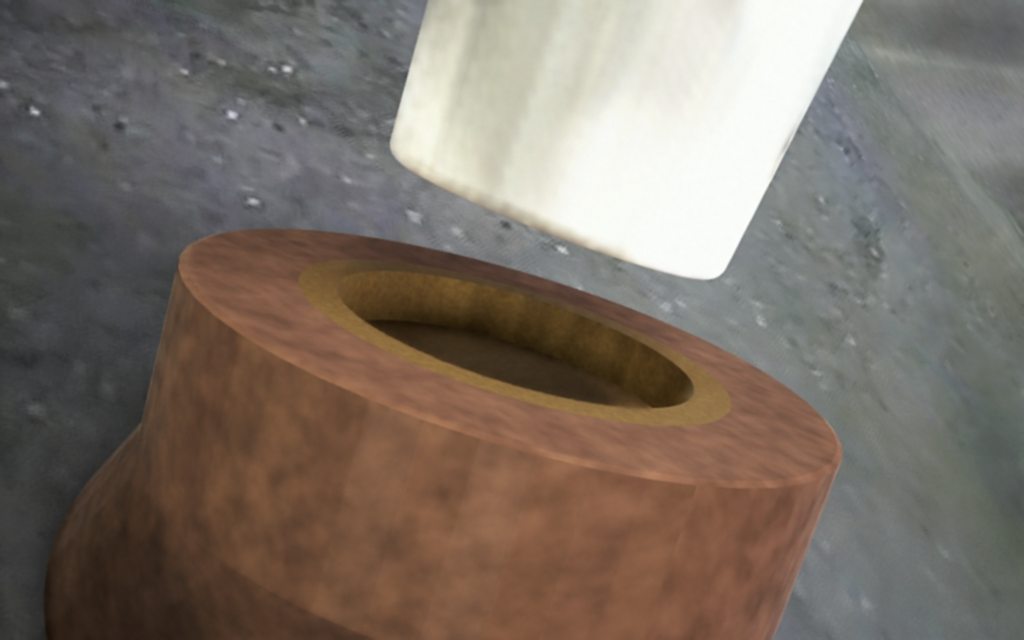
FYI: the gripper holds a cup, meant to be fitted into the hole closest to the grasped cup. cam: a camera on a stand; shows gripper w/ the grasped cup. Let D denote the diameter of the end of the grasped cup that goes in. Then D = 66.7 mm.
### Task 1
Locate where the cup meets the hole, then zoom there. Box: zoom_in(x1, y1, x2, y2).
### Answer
zoom_in(80, 50, 670, 640)
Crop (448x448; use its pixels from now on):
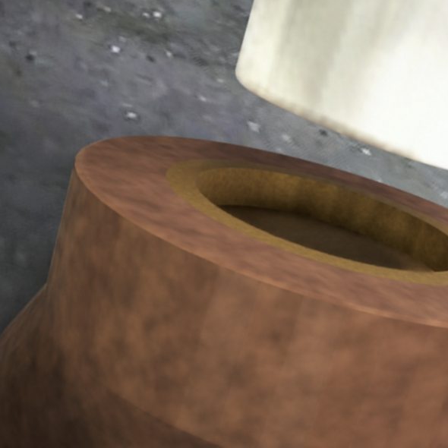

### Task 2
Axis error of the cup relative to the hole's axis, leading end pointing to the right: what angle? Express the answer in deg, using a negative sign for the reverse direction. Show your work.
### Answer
Leading end at x=359, y=126
30 mm back along its center line: x=404, y=8
If it were straight, that would be at x=396, y=5
The difference has a component of 9.4 px to the right
At about 4.23 px/mm, that's 9.4 / 4.23 = 2.2 mm
Its rear end leans asin(2.2 / 30) = 4° that way, so its leading end points to the left
Answer: -4

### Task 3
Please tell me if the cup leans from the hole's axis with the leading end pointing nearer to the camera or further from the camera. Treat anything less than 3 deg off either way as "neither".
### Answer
neither
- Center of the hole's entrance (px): x=332, y=214
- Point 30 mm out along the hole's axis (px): x=367, y=99
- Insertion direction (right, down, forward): [-0.28, 0.93, 0.23]
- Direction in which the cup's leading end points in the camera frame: [-0.35, 0.92, 0.19]
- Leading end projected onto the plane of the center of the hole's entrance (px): x=332, y=215
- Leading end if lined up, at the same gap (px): x=359, y=126
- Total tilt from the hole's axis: 5 deg
